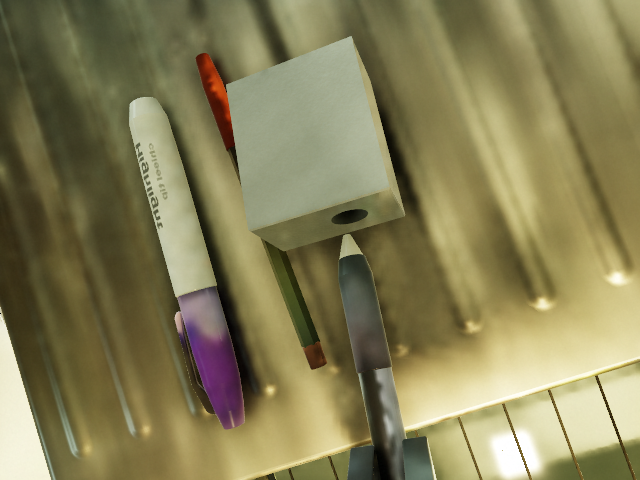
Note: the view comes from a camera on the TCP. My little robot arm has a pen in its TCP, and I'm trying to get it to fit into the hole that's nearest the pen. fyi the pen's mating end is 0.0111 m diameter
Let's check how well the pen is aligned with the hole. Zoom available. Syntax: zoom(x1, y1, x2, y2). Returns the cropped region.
zoom(230, 140, 440, 350)
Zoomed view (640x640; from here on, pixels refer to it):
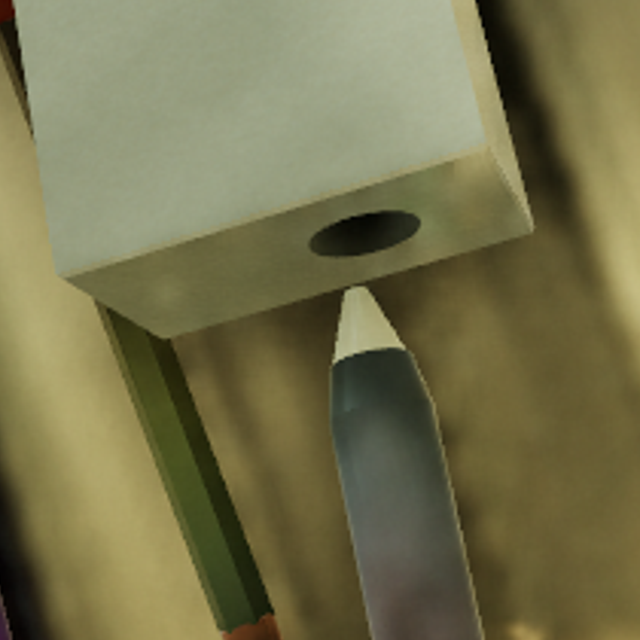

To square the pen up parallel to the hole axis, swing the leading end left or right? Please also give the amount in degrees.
1° left

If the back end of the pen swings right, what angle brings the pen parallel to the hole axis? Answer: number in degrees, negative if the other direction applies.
1

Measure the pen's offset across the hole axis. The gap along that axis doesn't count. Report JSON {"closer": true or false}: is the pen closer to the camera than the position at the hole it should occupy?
{"closer": false}

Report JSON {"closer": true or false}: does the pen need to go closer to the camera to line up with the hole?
{"closer": true}
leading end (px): [355, 289]
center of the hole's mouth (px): [364, 234]
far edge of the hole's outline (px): [368, 253]
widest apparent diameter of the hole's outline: 115 px
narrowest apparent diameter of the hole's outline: 40 px
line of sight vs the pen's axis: 73°
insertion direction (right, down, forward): [-0.19, -0.93, 0.32]
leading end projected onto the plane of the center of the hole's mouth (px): [348, 256]
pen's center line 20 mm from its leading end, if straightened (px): [394, 468]
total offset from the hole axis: 6 mm
